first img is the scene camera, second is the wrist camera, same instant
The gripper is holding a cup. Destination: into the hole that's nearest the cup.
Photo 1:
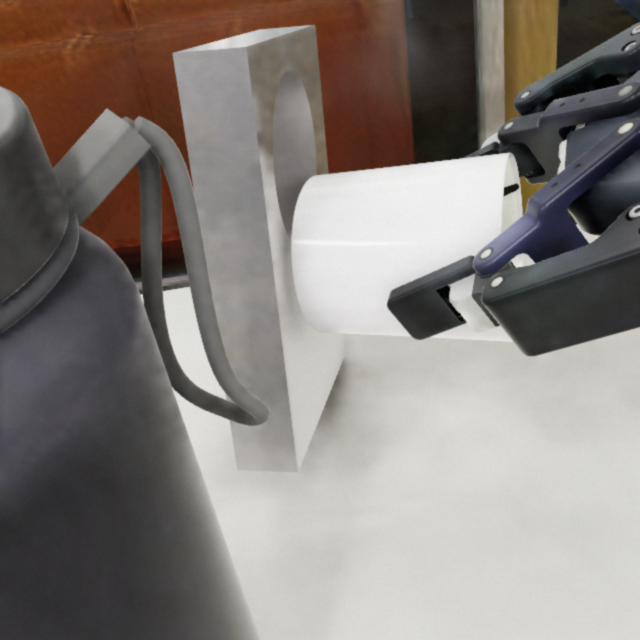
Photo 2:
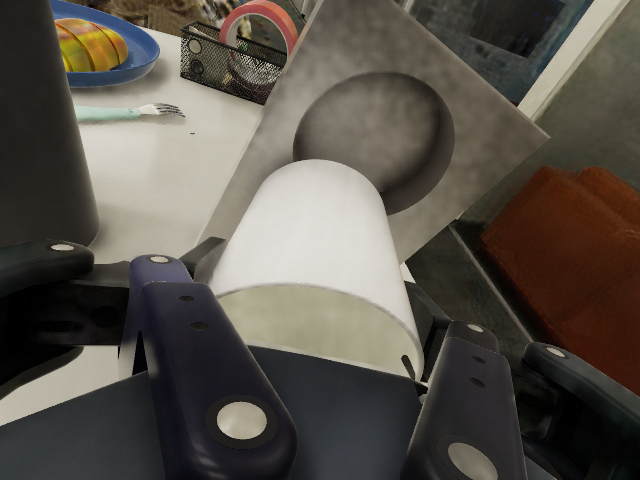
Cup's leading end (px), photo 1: (319, 254)
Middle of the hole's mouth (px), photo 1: (297, 159)
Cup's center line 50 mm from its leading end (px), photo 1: (437, 250)
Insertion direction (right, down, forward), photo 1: [-0.98, 0.00, 0.22]
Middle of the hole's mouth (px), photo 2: (372, 157)
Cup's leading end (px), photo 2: (318, 220)
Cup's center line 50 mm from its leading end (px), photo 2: (308, 295)
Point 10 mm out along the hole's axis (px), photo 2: (375, 168)
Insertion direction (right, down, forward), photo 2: [0.00, -0.68, 0.73]
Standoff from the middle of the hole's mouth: 6.3 mm
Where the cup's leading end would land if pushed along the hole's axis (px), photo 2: (318, 213)
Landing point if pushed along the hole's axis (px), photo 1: (304, 254)
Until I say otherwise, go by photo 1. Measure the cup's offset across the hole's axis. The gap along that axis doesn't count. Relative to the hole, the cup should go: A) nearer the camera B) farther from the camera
A
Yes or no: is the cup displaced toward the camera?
No
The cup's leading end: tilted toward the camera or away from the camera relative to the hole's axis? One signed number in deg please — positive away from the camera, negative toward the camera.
7
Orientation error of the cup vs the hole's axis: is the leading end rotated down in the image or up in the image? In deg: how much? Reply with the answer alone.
Down, 1°
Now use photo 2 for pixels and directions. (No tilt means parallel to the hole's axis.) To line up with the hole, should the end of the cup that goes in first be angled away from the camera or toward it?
toward
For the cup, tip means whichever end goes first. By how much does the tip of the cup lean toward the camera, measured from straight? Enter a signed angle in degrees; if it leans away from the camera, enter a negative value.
-6°
